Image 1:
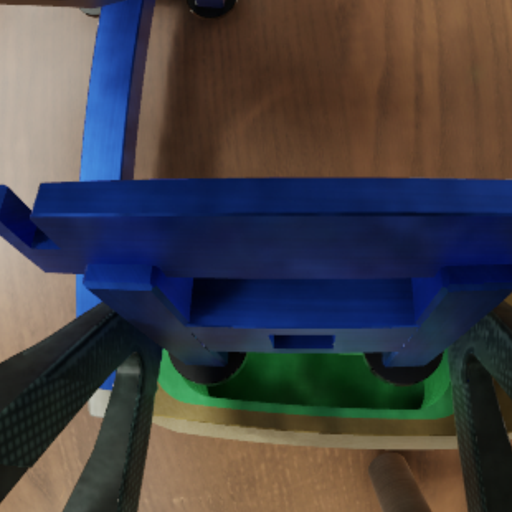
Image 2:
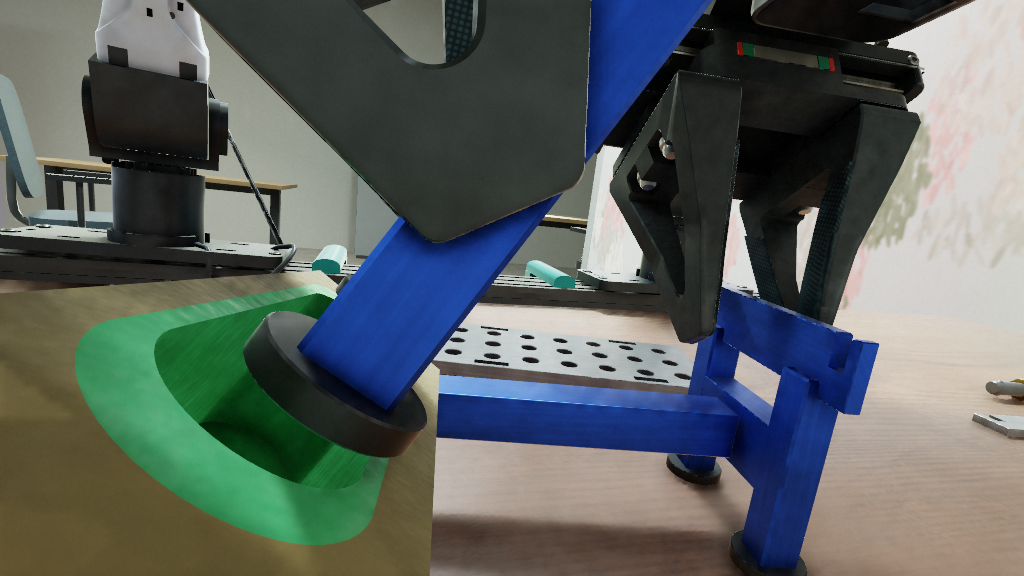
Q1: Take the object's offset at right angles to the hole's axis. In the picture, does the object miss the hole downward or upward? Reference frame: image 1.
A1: It misses upward in the picture.
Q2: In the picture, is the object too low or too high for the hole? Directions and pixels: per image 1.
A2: It's too high in the picture.
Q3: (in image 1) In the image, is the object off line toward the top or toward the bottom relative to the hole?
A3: Toward the top
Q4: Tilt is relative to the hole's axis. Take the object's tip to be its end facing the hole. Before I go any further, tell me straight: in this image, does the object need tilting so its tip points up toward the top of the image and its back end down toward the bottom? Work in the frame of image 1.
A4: No
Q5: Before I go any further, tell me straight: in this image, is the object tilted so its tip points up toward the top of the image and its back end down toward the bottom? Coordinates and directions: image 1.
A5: Yes
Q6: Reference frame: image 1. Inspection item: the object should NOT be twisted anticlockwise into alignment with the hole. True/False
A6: True
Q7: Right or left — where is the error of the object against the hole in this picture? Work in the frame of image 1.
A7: Left
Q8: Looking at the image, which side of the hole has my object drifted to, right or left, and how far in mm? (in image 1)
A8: Left, 2.2 mm
